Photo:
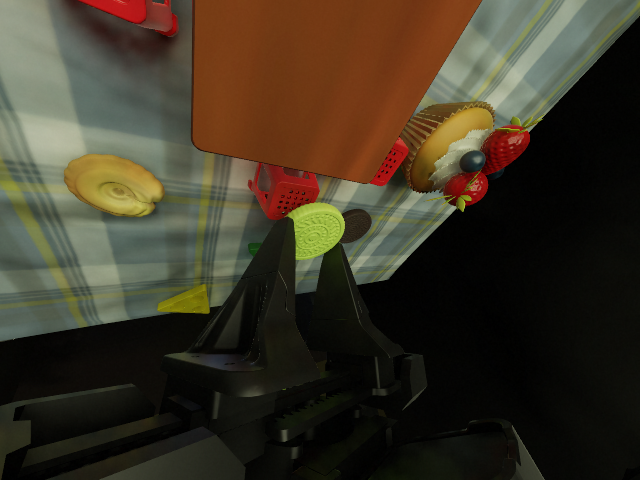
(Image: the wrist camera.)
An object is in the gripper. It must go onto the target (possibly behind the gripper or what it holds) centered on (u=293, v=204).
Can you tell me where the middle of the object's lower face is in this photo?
(309, 229)

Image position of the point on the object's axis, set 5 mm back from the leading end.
(311, 235)

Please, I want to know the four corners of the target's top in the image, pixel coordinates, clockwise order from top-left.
(277, 180), (322, 187), (306, 222), (265, 219)

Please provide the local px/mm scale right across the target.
1.6

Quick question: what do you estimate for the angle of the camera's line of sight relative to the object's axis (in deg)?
50°

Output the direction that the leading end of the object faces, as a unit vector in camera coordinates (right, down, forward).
[-0.35, -0.73, 0.59]

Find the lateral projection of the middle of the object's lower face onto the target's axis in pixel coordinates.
(298, 216)

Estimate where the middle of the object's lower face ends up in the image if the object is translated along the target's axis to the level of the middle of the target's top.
(303, 217)

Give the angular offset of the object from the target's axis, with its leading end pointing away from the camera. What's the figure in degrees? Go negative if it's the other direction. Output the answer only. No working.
-1

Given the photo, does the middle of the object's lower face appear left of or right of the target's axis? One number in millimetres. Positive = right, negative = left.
2.6

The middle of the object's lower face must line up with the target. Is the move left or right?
left

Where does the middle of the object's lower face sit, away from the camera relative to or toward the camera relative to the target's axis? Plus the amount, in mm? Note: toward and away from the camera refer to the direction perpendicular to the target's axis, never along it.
away, 14.3 mm
